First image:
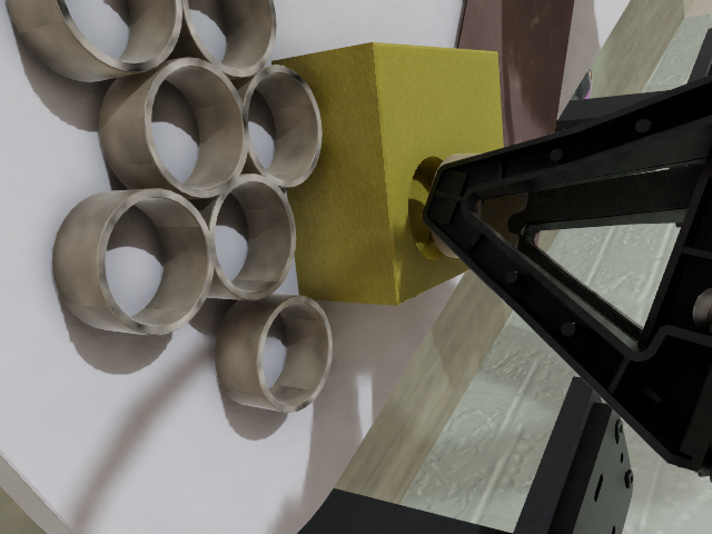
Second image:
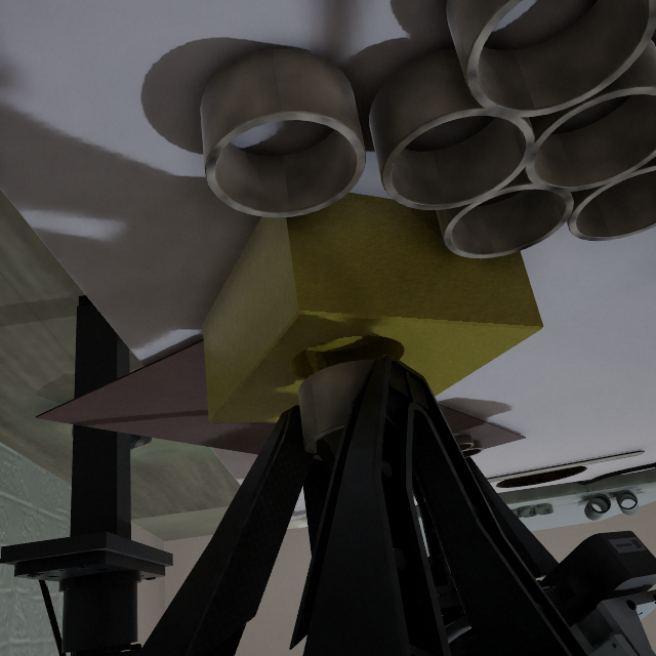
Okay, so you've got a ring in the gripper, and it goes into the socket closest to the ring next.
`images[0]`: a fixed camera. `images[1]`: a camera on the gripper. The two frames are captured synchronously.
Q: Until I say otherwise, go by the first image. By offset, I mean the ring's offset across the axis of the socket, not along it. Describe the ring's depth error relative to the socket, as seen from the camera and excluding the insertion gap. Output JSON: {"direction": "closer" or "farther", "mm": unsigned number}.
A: {"direction": "closer", "mm": 0.9}
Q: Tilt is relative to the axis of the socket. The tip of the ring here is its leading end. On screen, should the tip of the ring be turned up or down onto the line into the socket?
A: down
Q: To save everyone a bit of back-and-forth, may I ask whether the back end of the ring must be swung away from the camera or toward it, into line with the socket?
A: Away
